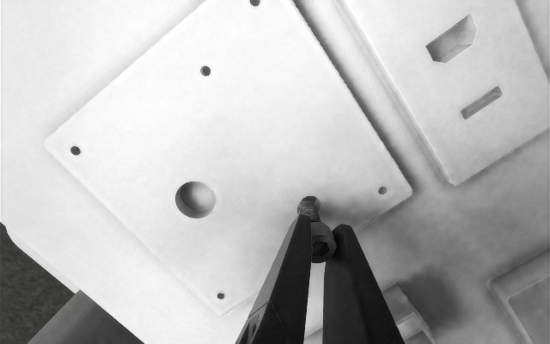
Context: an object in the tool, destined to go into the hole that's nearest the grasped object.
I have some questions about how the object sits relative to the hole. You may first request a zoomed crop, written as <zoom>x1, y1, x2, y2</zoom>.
<zoom>250, 150, 350, 250</zoom>
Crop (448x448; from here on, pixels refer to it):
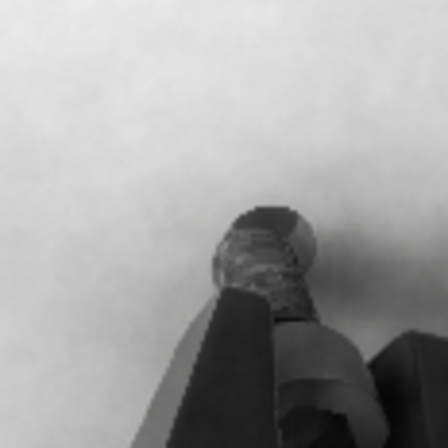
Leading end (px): (252, 261)
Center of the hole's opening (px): (270, 248)
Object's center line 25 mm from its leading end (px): (301, 419)
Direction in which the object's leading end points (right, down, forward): [-0.07, -0.40, 0.91]
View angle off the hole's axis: 26 degrees
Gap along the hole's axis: 2 mm
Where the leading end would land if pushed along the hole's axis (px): (250, 254)
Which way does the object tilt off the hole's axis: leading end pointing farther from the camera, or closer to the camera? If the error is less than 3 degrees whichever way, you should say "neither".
Closer
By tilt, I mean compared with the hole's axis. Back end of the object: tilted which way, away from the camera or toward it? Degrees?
Away from the camera, 5°
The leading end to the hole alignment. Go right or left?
Right
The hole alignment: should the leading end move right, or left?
Right
